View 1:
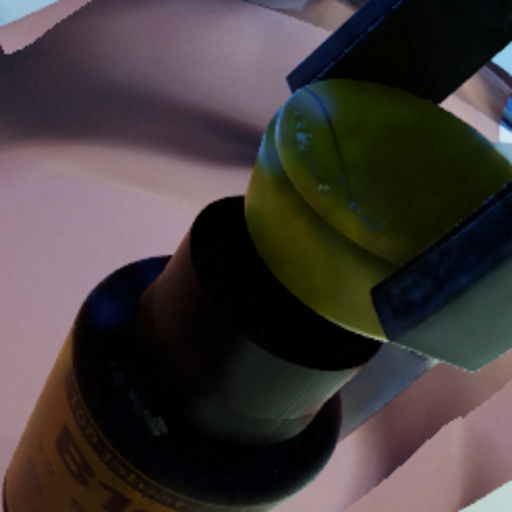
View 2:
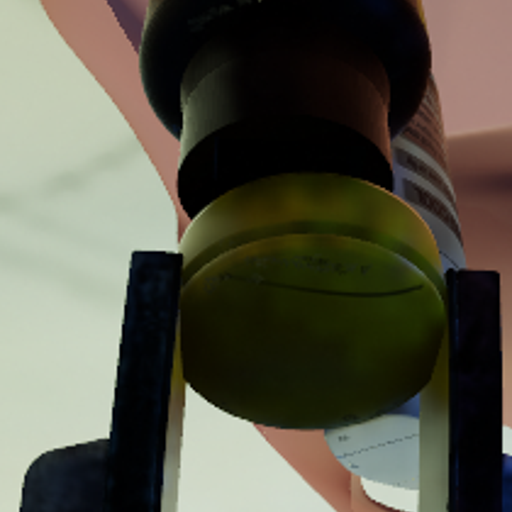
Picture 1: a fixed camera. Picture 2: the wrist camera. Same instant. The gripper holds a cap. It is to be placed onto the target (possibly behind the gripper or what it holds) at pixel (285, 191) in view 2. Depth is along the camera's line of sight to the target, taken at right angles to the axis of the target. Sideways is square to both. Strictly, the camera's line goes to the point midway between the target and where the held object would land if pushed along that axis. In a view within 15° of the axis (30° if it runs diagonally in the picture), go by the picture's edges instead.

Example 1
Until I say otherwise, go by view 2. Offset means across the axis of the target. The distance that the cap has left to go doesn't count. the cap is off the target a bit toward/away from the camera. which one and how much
away, 11.1 mm

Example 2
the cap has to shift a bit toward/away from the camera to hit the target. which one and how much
toward, 11.1 mm

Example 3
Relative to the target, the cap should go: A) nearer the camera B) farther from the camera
A

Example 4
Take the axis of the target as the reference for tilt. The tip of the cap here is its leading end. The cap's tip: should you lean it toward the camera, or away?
toward

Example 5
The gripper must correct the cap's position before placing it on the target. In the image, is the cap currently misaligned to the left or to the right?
To the right

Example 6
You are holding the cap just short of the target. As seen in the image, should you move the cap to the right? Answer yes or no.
No
